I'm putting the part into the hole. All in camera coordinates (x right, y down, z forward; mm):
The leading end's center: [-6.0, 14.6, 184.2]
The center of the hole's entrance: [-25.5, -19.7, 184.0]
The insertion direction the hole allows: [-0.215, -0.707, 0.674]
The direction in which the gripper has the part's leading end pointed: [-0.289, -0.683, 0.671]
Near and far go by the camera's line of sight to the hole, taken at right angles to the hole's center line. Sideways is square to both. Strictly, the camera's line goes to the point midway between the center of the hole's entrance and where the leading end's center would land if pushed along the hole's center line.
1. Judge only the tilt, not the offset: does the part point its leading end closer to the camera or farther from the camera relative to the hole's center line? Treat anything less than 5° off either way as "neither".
neither

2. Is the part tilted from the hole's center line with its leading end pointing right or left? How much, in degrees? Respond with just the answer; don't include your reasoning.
4° left

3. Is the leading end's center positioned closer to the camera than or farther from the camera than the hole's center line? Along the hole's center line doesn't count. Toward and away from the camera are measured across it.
farther

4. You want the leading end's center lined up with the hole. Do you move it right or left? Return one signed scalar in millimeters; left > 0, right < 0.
11.5
